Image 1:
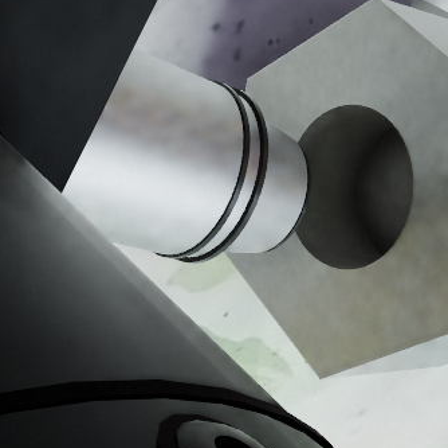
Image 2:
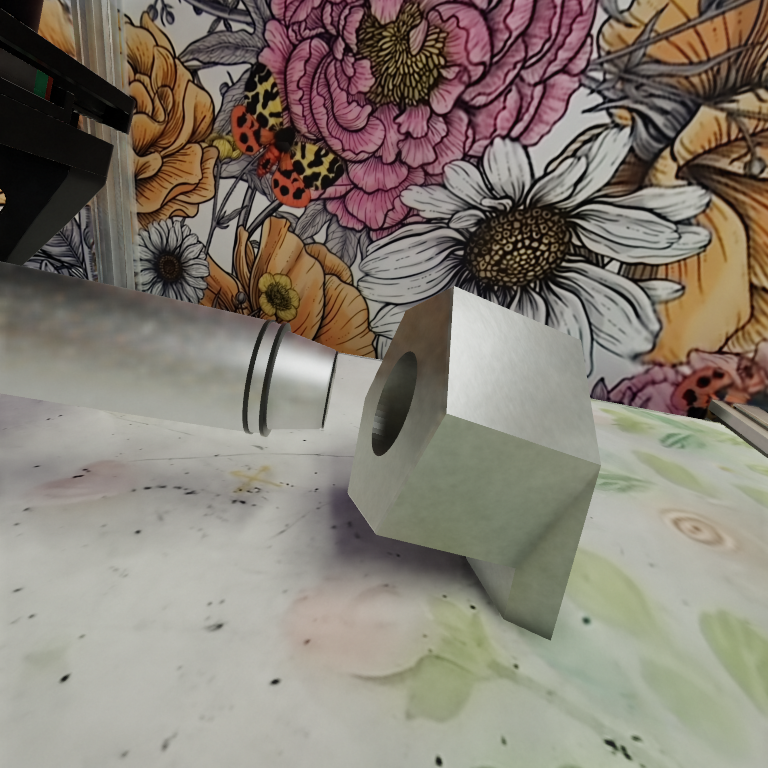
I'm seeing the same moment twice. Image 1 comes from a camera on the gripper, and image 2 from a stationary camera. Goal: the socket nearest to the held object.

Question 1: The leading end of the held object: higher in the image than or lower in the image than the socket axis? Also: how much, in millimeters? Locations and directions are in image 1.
Lower, 3 mm
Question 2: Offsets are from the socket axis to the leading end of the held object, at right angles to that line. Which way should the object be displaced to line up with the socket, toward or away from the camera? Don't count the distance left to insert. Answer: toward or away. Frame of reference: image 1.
toward
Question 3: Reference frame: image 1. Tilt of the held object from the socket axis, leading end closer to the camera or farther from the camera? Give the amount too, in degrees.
Closer, 6°
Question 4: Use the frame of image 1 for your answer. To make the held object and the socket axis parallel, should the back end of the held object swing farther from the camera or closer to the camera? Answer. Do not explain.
Closer
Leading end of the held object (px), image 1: x=270, y=194
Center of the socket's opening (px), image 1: x=346, y=186
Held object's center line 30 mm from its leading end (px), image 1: x=150, y=155
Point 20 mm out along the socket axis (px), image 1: x=282, y=179
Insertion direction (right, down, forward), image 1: [0.70, 0.14, 0.70]
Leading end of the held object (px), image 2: x=331, y=390
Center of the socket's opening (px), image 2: x=392, y=402
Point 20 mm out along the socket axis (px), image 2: x=334, y=383
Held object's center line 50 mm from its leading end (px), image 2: x=162, y=357
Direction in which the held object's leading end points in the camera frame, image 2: [0.98, 0.19, 0.10]
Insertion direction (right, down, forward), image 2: [0.92, 0.31, 0.25]
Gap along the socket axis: 21 mm
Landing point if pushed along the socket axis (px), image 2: x=393, y=410
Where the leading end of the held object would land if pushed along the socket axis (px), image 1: x=336, y=199
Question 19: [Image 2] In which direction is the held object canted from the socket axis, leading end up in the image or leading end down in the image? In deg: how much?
Up, 7°
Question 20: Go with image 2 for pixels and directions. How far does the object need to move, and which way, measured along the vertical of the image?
2 mm toward the top
